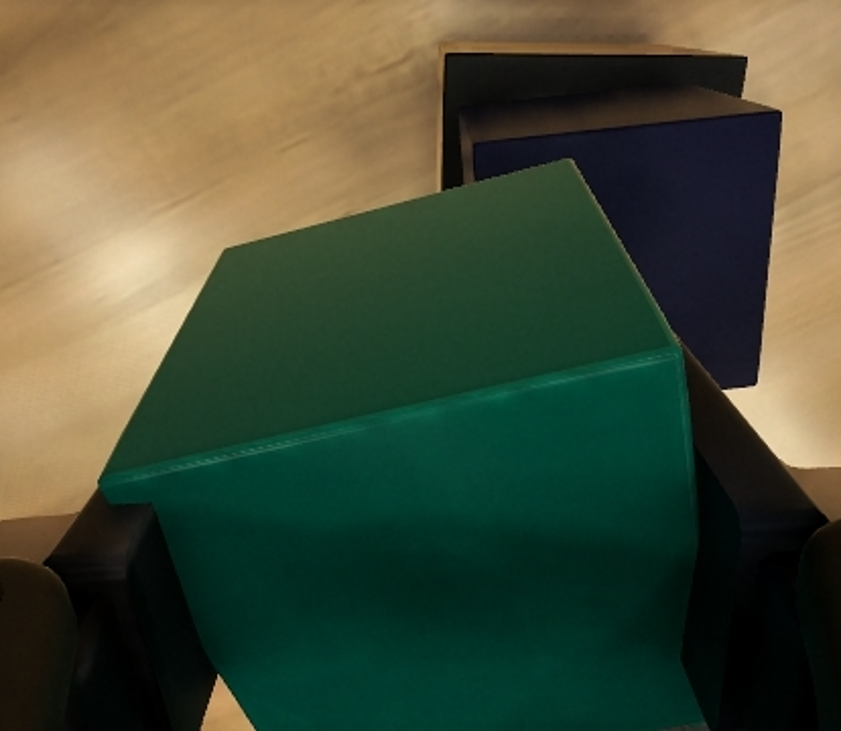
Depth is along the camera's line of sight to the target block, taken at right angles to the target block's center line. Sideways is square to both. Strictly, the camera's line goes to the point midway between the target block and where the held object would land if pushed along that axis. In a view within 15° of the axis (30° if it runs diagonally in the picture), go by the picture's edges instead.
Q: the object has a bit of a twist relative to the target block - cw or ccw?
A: ccw
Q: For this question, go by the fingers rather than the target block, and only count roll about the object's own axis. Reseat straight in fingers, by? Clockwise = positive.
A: +11°
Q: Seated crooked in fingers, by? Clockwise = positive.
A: -11°
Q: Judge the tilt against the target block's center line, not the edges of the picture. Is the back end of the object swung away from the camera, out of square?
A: Yes
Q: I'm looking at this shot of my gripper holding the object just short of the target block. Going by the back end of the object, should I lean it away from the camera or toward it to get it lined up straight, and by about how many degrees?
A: Toward the camera, 6°
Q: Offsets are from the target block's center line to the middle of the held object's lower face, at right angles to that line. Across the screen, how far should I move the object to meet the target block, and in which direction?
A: 30 mm to the right
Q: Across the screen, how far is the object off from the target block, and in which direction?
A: 30 mm to the left
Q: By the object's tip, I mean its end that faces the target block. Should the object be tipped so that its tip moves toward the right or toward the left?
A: Its tip should move toward the left.
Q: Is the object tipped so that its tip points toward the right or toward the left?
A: Its tip points toward the right.
